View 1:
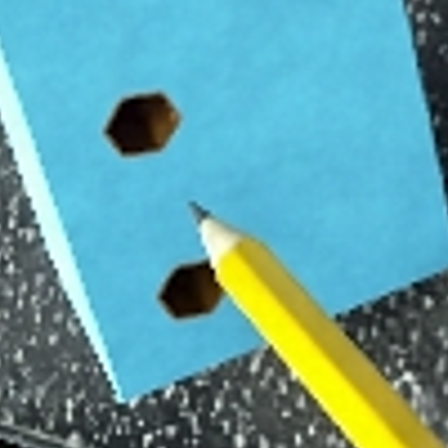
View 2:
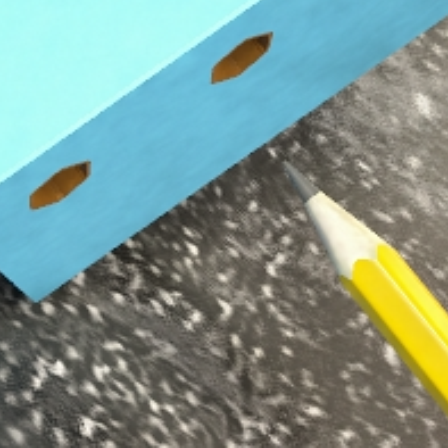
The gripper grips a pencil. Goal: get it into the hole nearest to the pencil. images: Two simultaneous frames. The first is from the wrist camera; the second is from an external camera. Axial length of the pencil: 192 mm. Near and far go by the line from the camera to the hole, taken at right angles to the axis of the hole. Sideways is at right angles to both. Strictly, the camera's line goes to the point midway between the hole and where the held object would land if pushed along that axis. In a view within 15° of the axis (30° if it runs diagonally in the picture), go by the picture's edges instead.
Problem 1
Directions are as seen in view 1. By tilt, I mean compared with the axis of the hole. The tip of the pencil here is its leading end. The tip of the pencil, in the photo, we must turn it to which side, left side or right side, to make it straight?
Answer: right
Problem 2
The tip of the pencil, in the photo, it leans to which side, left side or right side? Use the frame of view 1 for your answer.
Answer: left
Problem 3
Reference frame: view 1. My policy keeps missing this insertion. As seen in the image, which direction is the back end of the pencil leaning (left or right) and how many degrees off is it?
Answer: Right, 7 degrees
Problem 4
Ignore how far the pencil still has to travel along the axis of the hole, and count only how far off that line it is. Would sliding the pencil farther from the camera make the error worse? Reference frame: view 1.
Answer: Yes
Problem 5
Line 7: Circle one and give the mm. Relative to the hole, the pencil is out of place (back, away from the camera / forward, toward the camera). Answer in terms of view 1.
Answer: Back, away from the camera, 3.7 mm
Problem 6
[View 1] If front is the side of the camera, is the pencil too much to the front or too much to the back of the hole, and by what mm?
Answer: Too much to the back, 3.7 mm.
